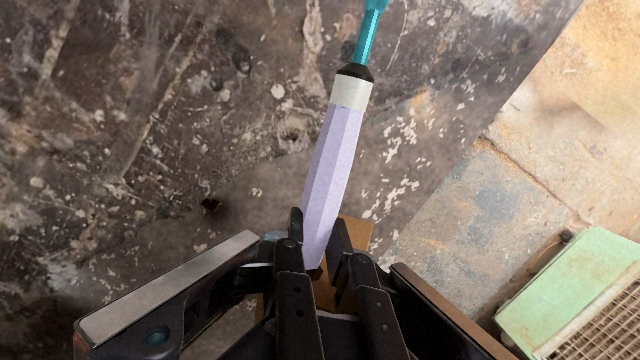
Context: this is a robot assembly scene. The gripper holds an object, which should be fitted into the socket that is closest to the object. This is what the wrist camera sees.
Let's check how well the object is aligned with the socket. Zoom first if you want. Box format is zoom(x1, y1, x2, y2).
zoom(180, 110, 400, 330)
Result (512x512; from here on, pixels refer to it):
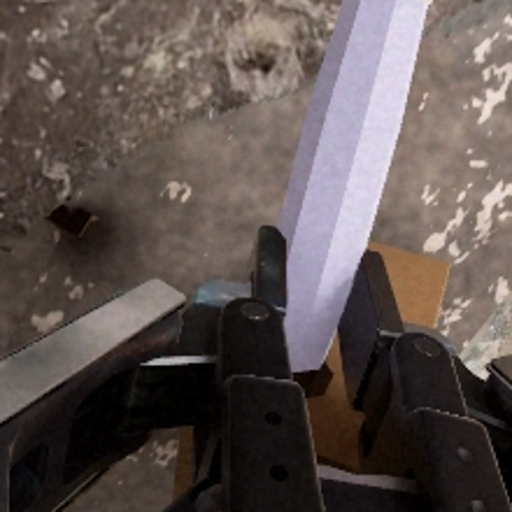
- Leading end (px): [292, 348]
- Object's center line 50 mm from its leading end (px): [337, 180]
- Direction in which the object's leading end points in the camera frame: [-0.24, 0.92, 0.29]
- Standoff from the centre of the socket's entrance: 4.5 mm
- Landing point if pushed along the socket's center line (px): [289, 362]
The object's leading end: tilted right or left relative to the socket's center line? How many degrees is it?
Left, 5°
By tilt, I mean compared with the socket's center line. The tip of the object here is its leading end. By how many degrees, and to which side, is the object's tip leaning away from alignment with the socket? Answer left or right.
5 degrees, left
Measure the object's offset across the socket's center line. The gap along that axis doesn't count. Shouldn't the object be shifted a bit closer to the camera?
Yes
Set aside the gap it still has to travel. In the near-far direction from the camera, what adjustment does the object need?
Move it nearer the camera.
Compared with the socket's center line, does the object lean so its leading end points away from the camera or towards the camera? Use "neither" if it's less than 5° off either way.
neither
